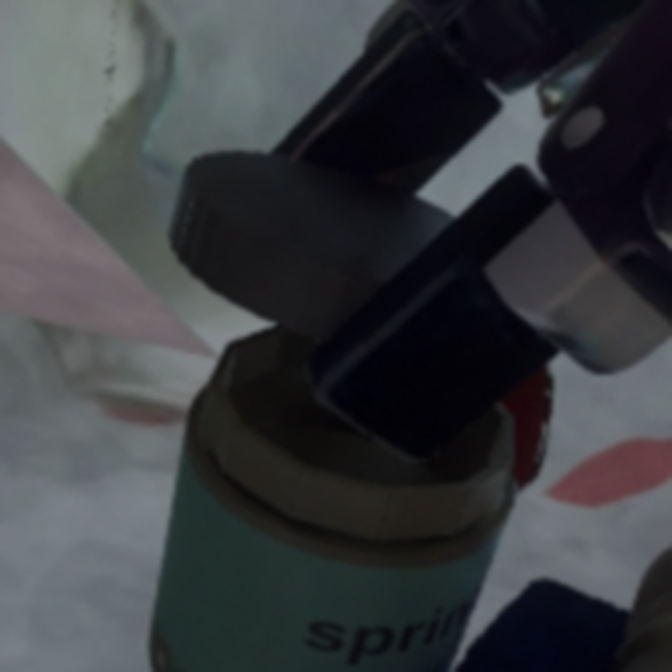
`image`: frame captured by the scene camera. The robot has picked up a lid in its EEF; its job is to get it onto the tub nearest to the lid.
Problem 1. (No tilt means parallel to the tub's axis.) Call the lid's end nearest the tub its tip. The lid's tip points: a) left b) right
a
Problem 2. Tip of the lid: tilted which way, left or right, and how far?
5.1° to the left
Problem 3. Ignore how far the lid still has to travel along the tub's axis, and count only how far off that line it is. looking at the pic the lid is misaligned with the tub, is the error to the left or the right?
to the left
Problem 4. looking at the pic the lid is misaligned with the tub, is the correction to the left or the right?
to the right
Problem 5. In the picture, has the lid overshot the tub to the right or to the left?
It has overshot to the left.
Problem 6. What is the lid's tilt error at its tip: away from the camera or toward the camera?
The tip is off by 4.1° toward the camera.
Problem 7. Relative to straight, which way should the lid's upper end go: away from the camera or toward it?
Its upper end should go toward the camera.
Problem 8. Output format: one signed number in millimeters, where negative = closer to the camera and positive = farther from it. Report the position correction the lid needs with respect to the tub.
-18.8
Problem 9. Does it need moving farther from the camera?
No.
